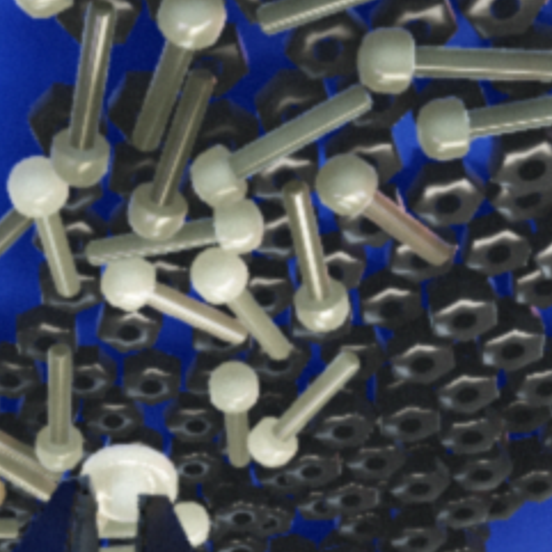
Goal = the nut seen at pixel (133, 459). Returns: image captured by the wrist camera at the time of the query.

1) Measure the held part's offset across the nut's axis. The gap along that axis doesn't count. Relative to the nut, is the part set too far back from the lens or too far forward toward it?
Too far forward toward the lens, 18.1 mm.
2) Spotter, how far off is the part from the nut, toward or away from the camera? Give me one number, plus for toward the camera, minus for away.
+18.1 mm
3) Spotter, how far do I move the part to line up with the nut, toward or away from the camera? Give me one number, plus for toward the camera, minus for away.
-18.1 mm
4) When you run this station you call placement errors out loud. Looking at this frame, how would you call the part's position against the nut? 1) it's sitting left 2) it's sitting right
1
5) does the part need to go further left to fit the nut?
no
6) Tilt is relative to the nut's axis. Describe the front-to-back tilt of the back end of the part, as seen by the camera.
Leaning toward the camera
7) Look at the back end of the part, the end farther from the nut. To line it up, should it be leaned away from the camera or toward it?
Away
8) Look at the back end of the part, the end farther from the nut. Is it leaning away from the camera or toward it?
Toward it
